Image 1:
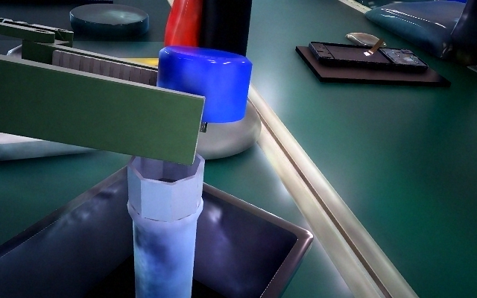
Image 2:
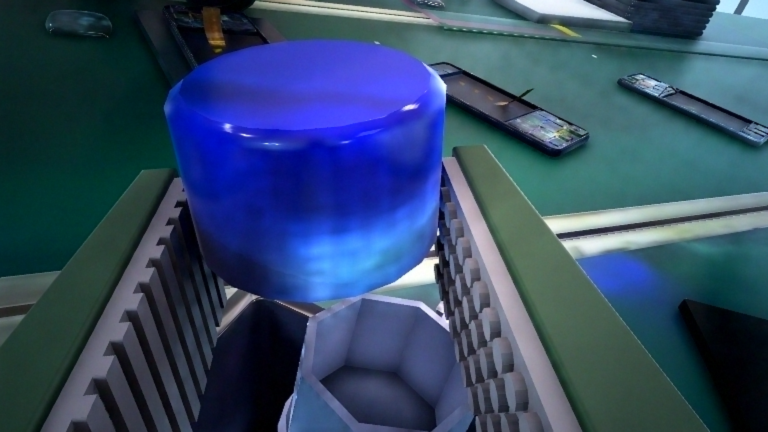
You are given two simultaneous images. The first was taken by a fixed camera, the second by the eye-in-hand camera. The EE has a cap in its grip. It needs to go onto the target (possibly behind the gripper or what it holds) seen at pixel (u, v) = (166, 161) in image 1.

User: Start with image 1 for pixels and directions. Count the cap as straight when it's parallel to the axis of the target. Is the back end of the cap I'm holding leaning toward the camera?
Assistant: No.
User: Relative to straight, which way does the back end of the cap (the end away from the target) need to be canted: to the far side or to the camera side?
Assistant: Camera side
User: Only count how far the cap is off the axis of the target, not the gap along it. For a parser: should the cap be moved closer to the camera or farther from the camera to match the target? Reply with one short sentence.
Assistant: It should be moved closer to the camera.
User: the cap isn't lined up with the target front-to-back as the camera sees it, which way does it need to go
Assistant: forward, toward the camera
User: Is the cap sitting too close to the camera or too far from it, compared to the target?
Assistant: Too far
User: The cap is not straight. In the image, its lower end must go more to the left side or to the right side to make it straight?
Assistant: right
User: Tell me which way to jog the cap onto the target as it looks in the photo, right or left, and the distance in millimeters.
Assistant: Left, 11.8 millimeters
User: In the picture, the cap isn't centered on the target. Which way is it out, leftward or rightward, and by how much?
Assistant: Rightward, 11.8 mm
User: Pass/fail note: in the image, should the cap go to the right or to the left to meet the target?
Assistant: To the left
